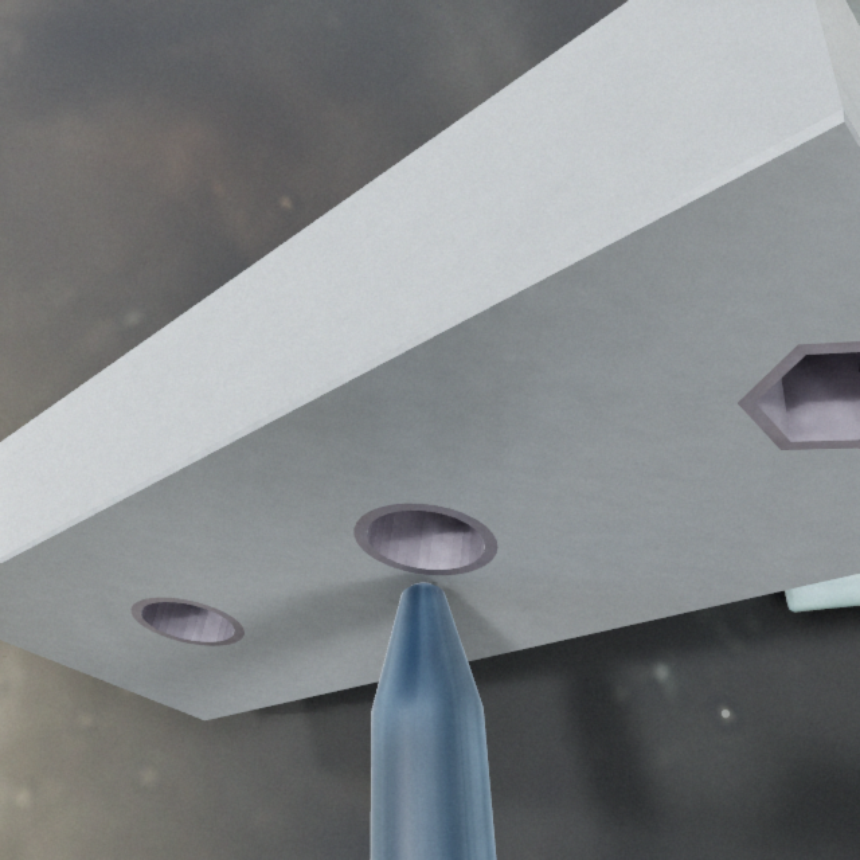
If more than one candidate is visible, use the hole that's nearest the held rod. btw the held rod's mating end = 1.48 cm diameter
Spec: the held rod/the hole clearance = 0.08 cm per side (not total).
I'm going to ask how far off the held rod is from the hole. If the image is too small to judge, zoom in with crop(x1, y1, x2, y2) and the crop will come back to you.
crop(90, 350, 600, 860)
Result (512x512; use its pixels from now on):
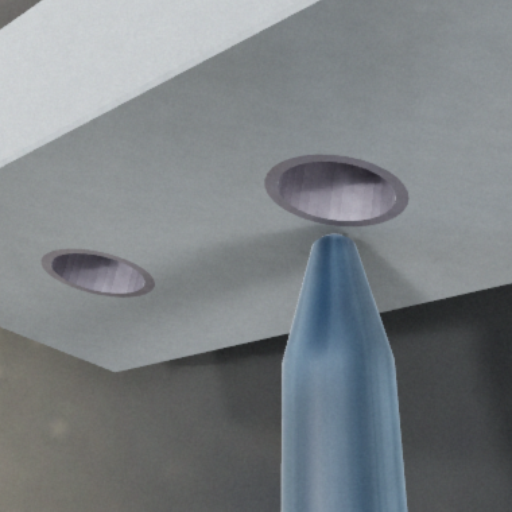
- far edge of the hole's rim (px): x=332, y=219
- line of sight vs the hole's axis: 61°
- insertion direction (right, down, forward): [0.12, -0.80, 0.58]
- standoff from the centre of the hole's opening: 2 mm
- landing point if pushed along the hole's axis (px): x=335, y=230
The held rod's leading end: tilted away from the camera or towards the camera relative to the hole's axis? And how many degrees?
away, 9°
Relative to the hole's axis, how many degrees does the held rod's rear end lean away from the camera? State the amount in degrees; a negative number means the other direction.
-9
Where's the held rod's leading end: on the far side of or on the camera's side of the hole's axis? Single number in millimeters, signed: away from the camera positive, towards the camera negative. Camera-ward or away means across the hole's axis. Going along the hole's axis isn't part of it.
11
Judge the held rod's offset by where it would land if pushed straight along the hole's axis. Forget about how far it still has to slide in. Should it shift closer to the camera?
Yes
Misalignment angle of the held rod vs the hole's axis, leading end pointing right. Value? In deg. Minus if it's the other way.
-8
